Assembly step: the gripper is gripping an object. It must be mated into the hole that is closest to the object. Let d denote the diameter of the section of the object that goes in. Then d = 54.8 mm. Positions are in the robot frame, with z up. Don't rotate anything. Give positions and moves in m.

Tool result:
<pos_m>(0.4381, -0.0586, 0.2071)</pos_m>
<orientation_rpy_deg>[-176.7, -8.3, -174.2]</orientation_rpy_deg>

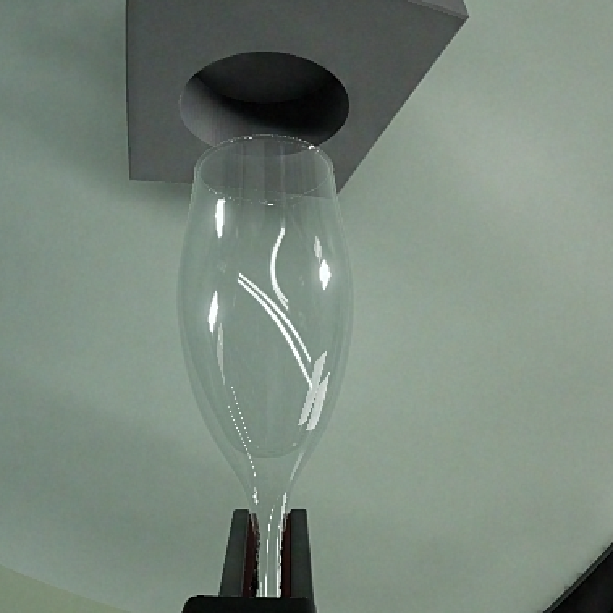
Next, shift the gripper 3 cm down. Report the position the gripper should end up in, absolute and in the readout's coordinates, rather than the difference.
(0.4381, -0.0586, 0.1771)
